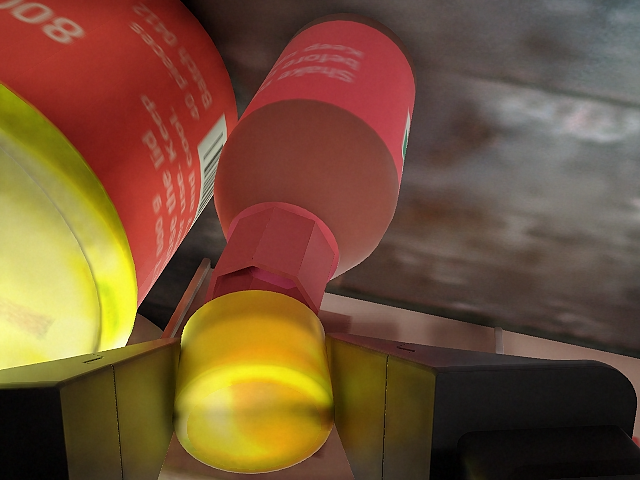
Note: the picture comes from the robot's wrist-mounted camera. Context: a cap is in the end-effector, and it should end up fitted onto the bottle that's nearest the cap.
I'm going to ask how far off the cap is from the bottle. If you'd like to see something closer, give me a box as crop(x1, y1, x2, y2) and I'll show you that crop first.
crop(160, 200, 410, 450)
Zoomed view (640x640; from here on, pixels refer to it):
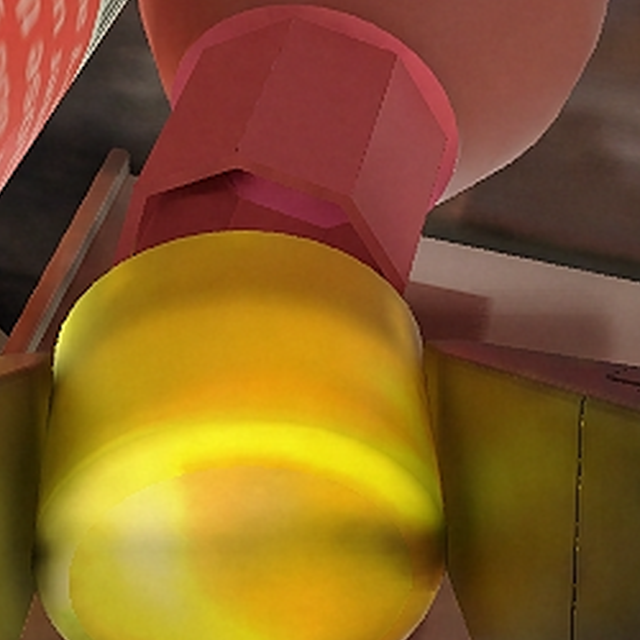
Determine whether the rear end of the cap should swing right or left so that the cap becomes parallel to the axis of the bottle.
left
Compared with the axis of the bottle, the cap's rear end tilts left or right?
right
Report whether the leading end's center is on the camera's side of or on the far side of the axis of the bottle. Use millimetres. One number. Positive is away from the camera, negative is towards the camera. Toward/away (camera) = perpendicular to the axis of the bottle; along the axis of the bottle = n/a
5.3
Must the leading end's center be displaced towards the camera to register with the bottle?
yes
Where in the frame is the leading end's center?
[240, 356]
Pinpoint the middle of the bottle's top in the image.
[256, 277]
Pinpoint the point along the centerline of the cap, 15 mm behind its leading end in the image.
[241, 478]
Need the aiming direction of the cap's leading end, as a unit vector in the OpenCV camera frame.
[-0.08, -0.58, 0.81]
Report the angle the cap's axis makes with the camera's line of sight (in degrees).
44
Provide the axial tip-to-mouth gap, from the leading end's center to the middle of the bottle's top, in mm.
5.2
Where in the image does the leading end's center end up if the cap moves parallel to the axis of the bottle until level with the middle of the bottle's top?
[254, 319]
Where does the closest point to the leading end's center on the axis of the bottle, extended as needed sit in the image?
[242, 314]
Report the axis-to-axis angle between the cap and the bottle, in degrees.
15
